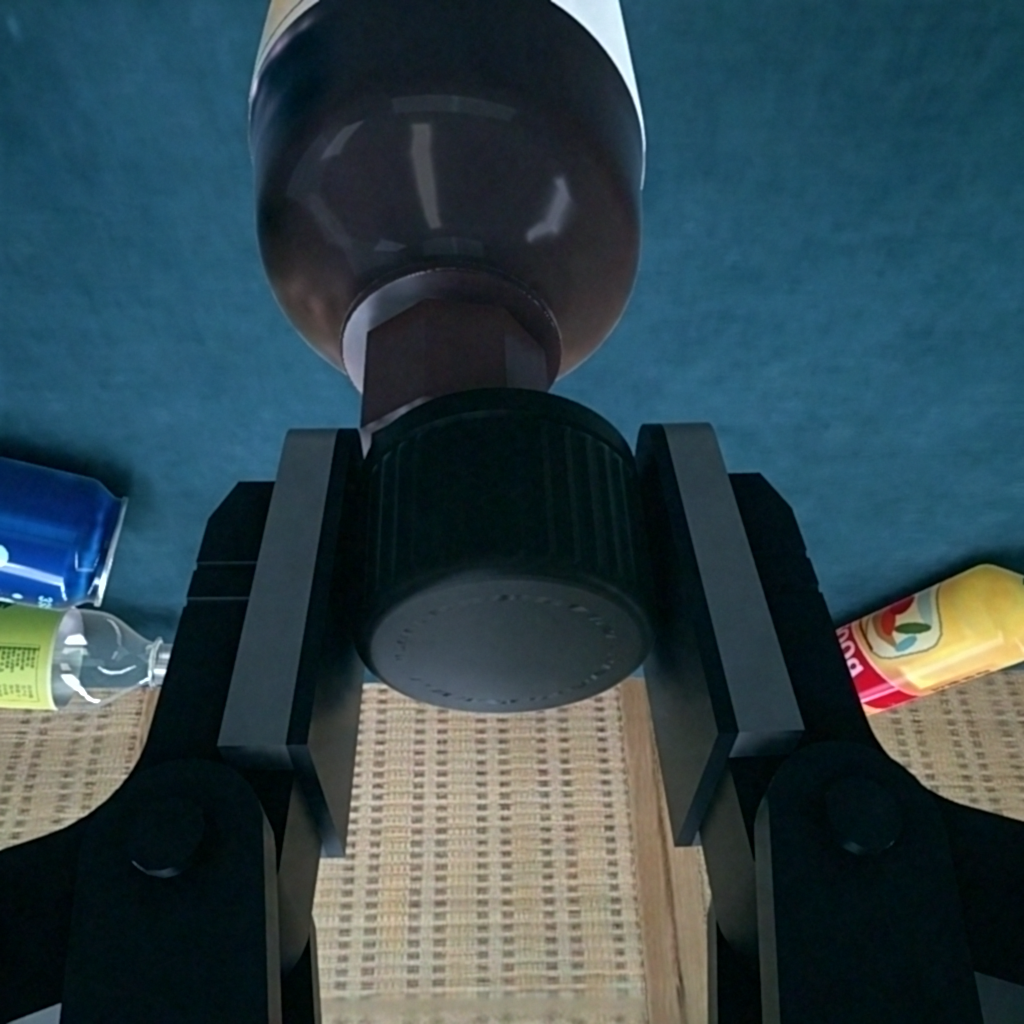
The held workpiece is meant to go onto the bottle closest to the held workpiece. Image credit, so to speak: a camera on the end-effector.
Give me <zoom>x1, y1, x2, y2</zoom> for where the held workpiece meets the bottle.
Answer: <zoom>250, 100, 840, 690</zoom>
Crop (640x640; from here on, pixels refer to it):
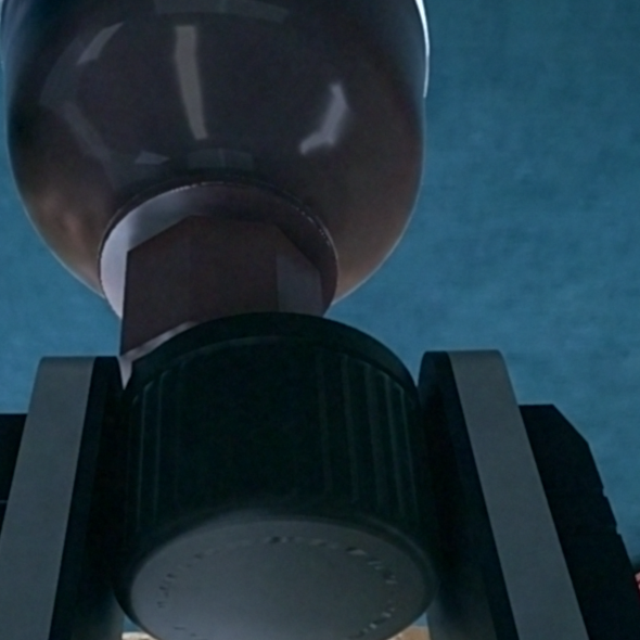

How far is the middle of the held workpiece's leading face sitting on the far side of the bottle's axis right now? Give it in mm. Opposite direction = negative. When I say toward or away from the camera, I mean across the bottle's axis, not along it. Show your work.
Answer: Leading end at (271, 421), bottle at (220, 393)
Gap along the axis ≈ 12.0 mm
Pushed straight on, it lands at (268, 328)
Its miss has a component of 64.2 px toward the camera
Scale that way ≈ 5.7 px/mm
Offset = 64.2 / 5.7 = 11.3 mm
Final answer: -11.3

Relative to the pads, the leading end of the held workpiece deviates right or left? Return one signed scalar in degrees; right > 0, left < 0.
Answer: 0

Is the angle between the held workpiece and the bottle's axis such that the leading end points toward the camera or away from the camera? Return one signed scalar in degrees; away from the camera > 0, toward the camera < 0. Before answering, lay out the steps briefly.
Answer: If it were straight, the held workpiece would be seen about 55° from end-on
It's seen about 52° from end-on
Its back end leans 55 - 52 = 3° toward the camera, so its leading end points away from the camera
Final answer: 3
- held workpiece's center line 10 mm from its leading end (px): (274, 506)
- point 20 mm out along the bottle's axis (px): (218, 547)
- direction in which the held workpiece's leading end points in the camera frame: [-0.04, -0.80, 0.59]
